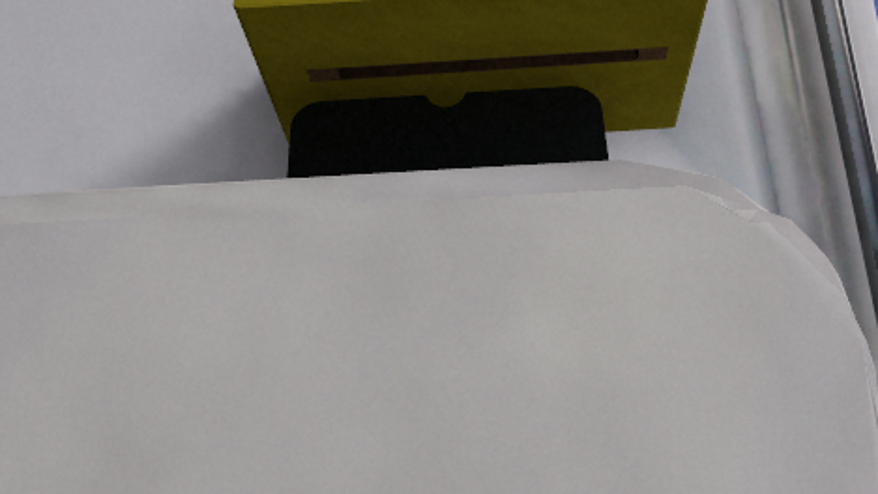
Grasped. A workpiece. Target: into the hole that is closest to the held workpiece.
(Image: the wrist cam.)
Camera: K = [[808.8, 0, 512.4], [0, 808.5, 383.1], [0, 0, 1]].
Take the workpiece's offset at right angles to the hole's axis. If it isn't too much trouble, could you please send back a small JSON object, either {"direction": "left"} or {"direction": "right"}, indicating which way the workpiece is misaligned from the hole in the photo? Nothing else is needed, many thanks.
{"direction": "left"}

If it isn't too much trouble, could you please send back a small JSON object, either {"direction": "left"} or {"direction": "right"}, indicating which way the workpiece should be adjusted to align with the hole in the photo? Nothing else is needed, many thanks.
{"direction": "right"}

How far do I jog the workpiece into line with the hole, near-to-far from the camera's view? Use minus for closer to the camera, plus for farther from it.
+3.6 mm

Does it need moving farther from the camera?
Yes.
